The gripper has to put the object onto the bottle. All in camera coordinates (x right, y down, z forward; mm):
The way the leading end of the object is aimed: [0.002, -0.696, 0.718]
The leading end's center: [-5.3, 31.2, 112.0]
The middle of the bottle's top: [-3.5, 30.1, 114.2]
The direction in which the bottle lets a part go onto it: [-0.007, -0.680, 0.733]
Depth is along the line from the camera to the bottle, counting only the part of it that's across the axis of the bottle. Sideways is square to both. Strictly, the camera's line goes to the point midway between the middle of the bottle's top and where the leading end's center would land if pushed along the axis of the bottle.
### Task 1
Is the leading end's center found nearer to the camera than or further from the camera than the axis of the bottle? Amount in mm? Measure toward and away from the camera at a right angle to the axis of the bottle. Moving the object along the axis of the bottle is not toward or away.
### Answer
Nearer, 1 mm
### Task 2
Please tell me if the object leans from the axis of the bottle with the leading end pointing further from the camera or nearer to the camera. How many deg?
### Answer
Nearer, 1°
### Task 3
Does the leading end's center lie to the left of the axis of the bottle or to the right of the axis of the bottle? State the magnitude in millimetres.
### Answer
Left, 2 mm
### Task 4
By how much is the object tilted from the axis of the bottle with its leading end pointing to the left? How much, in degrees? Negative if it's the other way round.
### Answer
0
